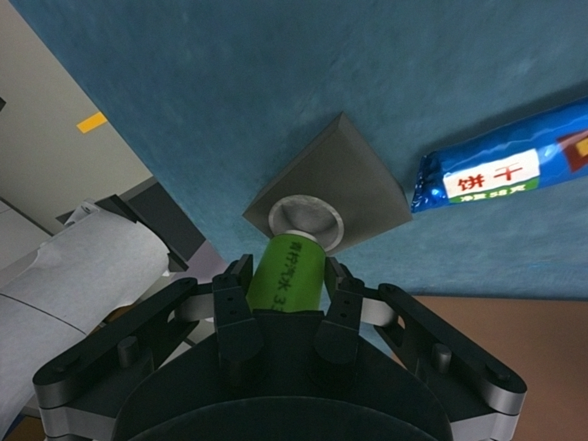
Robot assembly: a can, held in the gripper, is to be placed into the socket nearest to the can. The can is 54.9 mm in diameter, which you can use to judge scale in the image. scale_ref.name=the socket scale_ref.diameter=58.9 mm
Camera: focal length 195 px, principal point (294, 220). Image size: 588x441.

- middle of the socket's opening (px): (304, 227)
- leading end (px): (298, 247)
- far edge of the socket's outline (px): (298, 248)
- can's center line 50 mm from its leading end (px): (282, 300)
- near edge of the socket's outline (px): (313, 201)
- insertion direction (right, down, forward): [0.25, -0.62, 0.74]
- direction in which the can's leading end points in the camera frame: [0.24, -0.69, 0.68]
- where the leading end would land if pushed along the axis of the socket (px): (299, 242)

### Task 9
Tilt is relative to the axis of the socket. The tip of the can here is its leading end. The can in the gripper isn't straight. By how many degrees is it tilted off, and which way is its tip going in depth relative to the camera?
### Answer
5°, tip toward the camera

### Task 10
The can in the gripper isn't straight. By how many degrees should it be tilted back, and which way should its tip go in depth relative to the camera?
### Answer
5°, tip away from the camera

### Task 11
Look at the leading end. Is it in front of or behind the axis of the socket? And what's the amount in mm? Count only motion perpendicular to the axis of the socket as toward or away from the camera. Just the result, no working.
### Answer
behind, 21.0 mm
